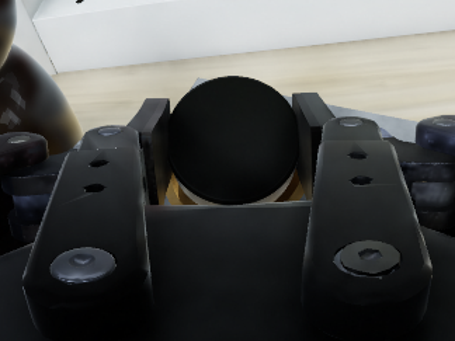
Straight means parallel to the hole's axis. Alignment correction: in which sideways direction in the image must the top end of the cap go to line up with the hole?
Left
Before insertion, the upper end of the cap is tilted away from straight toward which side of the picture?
Right
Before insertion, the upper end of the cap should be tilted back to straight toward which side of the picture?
Left
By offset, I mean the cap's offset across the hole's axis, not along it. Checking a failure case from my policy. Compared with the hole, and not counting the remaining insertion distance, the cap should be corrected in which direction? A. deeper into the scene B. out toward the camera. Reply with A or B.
A
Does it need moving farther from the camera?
Yes.
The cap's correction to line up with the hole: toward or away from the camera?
Away
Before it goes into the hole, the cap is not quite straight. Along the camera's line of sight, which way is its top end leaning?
Toward the camera
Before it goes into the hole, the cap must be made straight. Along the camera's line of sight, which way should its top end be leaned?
Away from the camera
